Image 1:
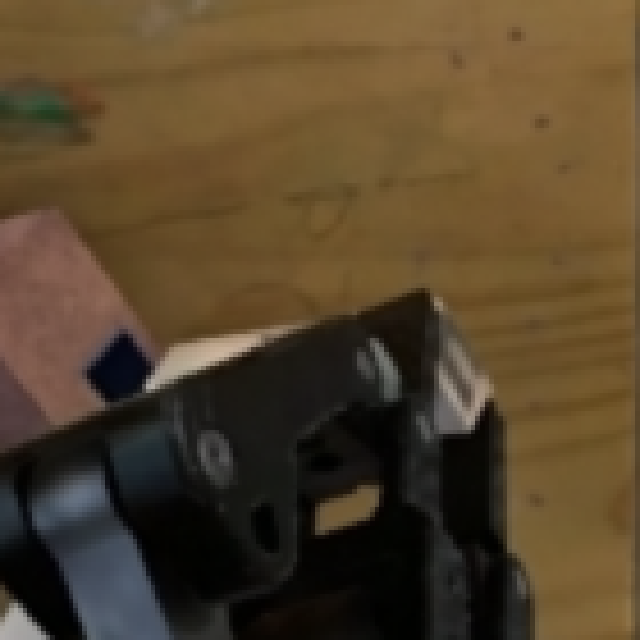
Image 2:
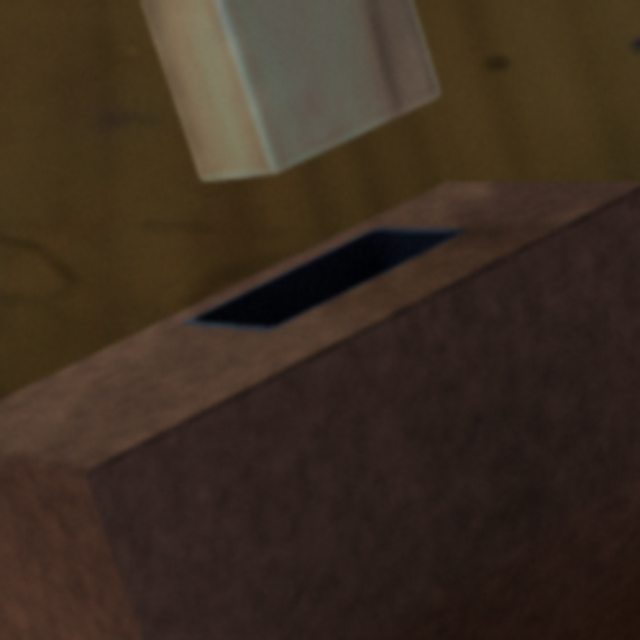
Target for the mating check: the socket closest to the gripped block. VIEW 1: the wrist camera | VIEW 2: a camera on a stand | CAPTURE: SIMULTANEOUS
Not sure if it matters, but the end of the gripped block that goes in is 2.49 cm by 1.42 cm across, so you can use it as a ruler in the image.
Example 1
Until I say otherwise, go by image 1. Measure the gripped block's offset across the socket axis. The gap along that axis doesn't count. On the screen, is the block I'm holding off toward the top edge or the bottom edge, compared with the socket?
bottom
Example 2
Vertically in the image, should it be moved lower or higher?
Higher
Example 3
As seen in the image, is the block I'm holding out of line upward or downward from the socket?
downward
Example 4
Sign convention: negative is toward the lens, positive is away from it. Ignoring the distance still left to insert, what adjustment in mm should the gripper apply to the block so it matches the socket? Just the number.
-3.3
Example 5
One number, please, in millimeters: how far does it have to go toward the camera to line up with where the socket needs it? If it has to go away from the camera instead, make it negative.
+3.3 mm
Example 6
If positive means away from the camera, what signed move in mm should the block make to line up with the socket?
-3.3 mm
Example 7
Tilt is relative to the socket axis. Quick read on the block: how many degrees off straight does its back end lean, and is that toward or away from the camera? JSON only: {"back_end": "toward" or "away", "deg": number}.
{"back_end": "away", "deg": 2.4}
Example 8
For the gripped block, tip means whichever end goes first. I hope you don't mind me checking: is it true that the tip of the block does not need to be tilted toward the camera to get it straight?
Yes
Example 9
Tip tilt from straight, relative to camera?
2.4° toward the camera.
